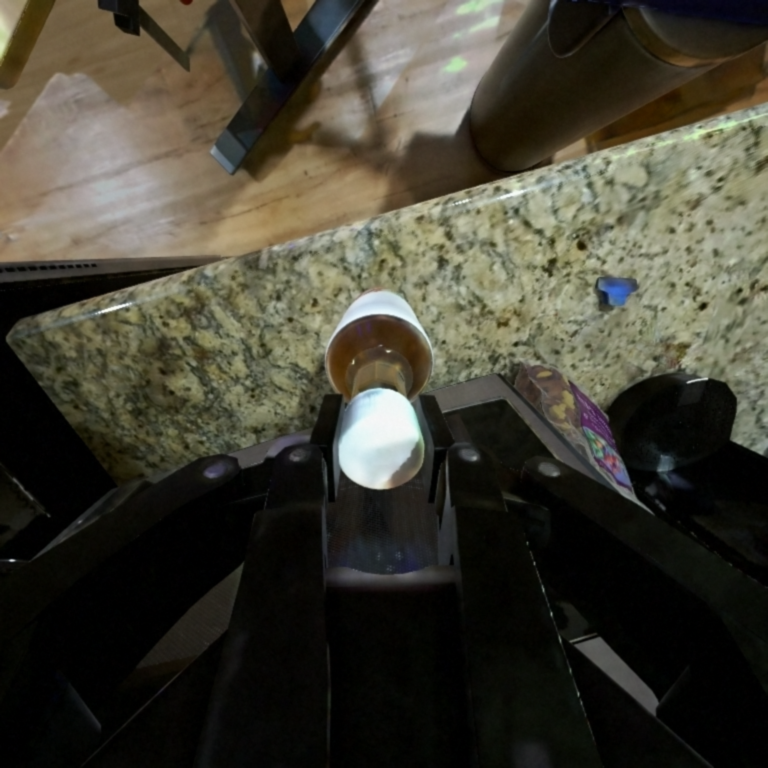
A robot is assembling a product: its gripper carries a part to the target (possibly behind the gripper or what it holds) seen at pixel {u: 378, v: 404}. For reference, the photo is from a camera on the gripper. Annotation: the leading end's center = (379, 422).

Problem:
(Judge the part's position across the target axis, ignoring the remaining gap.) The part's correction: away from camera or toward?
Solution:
Toward the camera.
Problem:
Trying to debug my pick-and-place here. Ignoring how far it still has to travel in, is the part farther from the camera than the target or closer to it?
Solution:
Farther
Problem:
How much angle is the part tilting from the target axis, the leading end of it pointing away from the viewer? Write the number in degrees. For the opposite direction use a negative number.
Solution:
0
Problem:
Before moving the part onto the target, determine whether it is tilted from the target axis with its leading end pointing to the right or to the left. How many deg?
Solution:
1° left
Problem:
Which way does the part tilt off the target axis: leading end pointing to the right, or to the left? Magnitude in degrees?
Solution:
1° left
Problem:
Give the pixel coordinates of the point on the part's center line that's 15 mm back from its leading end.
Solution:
(380, 442)
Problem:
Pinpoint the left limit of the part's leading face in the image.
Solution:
(342, 422)
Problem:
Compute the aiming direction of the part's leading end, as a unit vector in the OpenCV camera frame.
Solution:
[-0.03, -0.39, 0.92]
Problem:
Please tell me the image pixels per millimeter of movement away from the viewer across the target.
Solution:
2.1
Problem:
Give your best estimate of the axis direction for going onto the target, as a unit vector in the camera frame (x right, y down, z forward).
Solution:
[-0.02, -0.40, 0.92]
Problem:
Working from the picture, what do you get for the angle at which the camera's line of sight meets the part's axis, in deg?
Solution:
30
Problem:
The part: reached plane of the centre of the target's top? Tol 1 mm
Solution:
No
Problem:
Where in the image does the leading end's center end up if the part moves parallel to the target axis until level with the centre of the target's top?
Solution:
(379, 410)
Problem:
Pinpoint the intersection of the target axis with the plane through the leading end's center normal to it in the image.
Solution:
(378, 415)
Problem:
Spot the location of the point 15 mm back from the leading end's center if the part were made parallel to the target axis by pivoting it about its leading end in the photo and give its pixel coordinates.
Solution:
(379, 443)
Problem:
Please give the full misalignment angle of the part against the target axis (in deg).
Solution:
1
